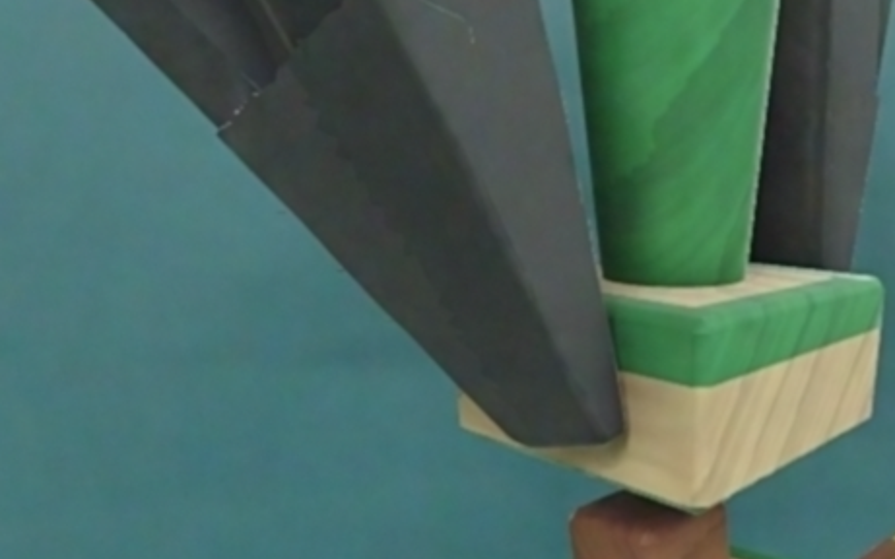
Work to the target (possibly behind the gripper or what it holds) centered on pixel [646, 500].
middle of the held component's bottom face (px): (673, 428)
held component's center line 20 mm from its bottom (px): (673, 232)
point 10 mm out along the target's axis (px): (637, 410)
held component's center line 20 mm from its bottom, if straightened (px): (655, 232)
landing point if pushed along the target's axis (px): (678, 495)
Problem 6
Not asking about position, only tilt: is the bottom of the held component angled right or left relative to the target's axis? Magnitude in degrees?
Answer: 5 deg left
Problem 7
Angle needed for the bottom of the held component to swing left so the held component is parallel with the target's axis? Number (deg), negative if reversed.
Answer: -5
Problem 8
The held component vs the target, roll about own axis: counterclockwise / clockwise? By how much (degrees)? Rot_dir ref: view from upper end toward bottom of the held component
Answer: 2 deg counterclockwise
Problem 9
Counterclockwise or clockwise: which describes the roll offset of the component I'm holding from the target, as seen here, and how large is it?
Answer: Counterclockwise, 2°.
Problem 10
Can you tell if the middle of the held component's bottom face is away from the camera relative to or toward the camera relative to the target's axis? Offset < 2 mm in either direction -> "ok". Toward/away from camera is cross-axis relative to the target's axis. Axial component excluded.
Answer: ok
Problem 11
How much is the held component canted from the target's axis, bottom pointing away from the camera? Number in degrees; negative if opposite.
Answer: 5
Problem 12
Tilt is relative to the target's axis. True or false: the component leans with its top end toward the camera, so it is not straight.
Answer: True
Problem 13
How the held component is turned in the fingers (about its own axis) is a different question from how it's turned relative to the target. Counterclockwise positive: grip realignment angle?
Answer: -2°
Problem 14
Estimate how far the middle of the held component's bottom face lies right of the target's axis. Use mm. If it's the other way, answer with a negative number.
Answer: 3.6
